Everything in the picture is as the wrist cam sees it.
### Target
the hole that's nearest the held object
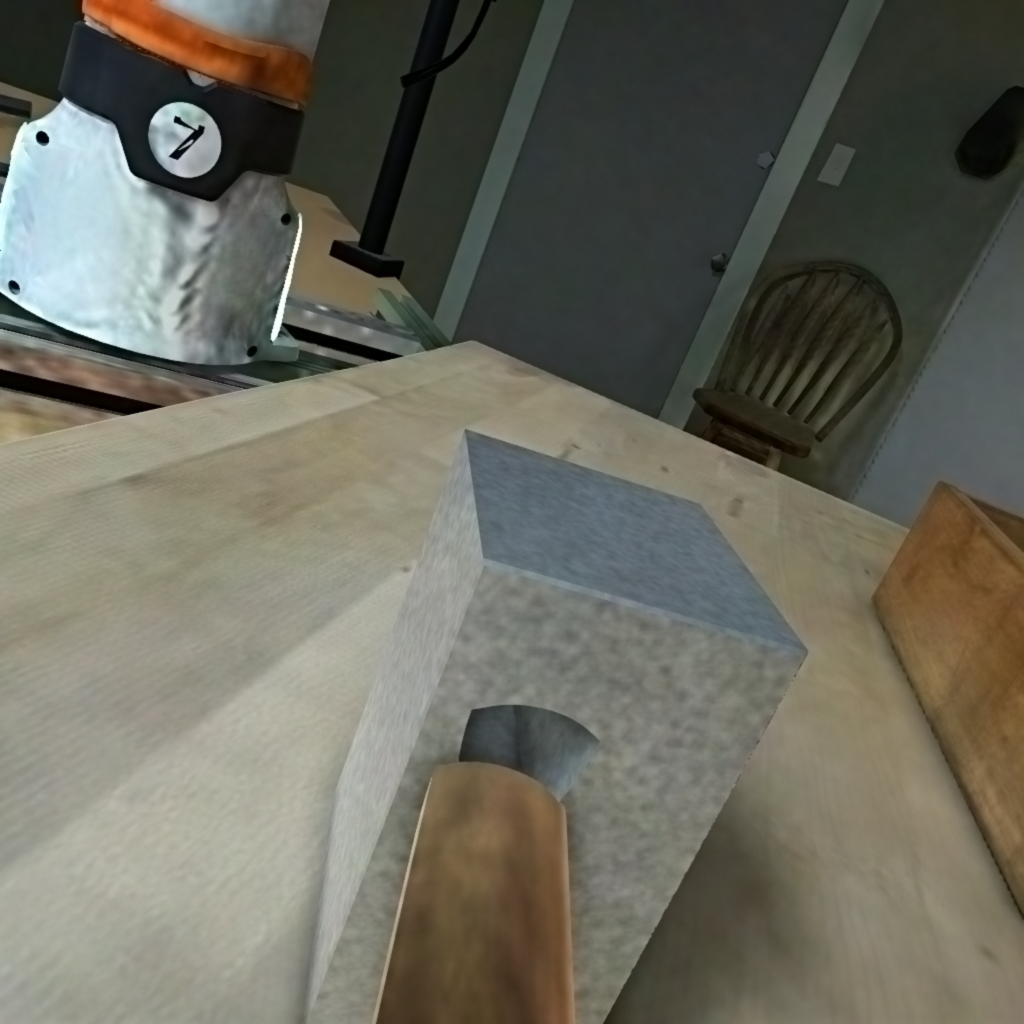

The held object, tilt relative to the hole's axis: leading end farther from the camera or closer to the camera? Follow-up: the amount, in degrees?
2° farther
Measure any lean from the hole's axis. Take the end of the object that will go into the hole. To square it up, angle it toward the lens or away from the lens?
Toward the lens
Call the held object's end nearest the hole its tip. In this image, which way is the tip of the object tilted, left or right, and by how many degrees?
Right, 8 degrees
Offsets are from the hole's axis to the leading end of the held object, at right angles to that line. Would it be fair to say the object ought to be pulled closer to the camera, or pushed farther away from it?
pushed
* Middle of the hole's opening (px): x=520, y=763
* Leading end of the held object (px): x=483, y=820
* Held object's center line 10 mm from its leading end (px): x=474, y=903
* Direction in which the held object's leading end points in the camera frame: [0.05, -0.37, 0.93]
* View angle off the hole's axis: 39°
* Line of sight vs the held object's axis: 41°
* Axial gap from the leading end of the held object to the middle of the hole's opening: 11.8 mm
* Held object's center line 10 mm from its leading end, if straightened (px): x=491, y=905
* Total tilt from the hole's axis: 8°
